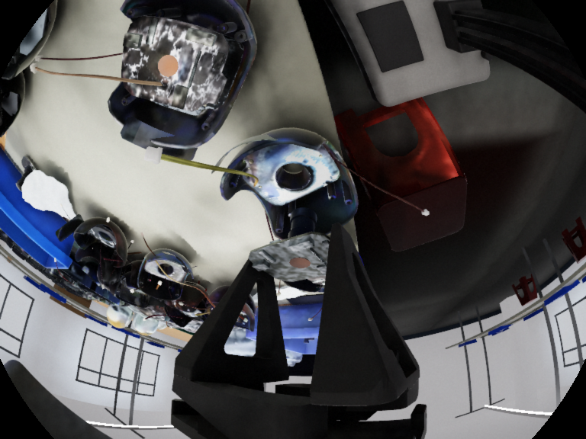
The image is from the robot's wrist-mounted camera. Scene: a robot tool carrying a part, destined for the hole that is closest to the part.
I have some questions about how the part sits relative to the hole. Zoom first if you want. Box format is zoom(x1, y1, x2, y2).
zoom(220, 140, 370, 290)
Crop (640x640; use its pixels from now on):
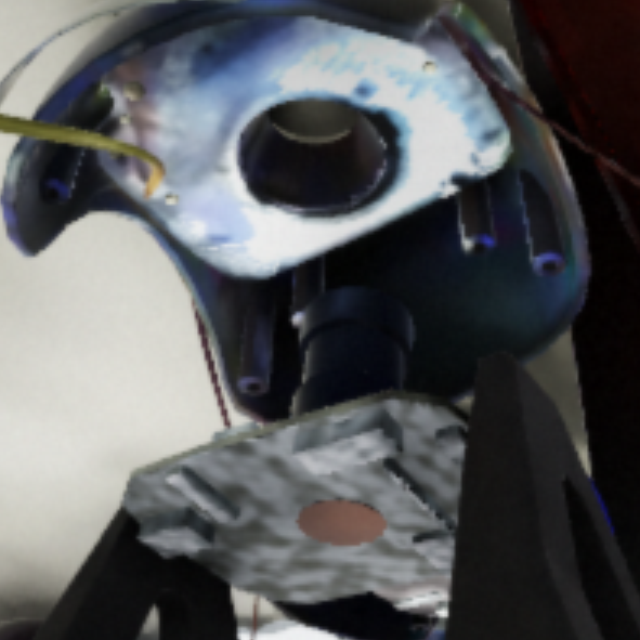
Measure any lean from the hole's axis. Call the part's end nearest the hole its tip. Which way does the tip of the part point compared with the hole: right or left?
Right
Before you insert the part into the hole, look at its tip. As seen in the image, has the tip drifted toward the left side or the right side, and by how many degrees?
The right side, 3 degrees
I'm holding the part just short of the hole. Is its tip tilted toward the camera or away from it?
Away from the camera.
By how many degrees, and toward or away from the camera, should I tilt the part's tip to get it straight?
2 degrees, toward the camera.
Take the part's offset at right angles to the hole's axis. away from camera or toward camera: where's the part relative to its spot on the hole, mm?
away from camera, 8 mm
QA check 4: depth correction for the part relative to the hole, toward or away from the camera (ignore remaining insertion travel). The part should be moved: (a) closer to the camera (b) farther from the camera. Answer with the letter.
a
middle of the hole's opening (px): (310, 159)
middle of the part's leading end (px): (357, 323)
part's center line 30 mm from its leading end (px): (343, 499)
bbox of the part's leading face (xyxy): [303, 284, 413, 358]
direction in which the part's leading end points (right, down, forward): [0.09, -0.75, 0.65]
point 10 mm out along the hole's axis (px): (308, 201)
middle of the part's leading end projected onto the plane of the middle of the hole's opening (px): (358, 196)
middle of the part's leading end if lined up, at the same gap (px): (303, 285)
